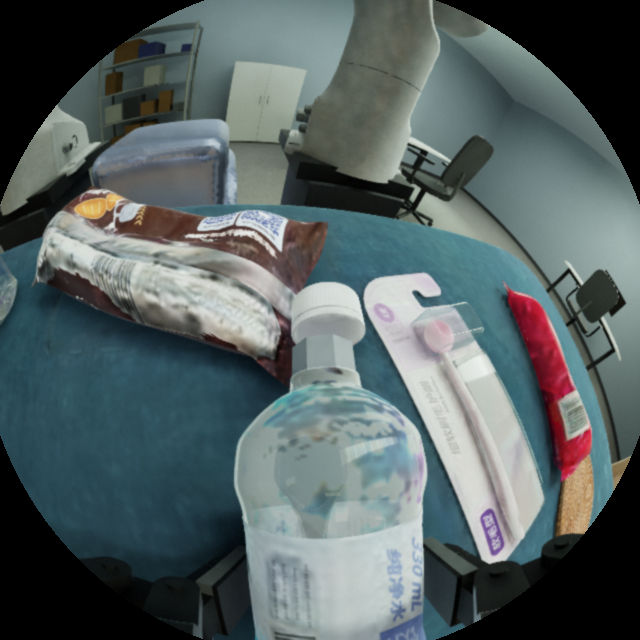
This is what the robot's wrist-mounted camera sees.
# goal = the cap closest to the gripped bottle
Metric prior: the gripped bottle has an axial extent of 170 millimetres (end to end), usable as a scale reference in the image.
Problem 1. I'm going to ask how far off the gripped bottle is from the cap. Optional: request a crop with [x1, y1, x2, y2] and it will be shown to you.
[150, 200, 520, 570]
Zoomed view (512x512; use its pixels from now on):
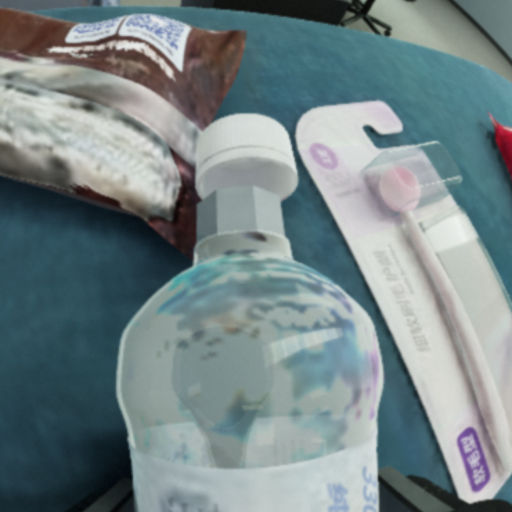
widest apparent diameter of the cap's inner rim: 94 px
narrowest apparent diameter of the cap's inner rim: 49 px
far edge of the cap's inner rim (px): [248, 209]
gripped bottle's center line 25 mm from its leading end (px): [244, 292]
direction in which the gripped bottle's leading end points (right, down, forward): [-0.05, -0.81, 0.59]
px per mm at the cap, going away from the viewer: 1.8
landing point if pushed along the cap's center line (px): [238, 191]
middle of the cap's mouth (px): [247, 187]
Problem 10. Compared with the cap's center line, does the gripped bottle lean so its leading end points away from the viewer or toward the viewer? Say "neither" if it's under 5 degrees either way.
neither
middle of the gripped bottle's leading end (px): [239, 208]
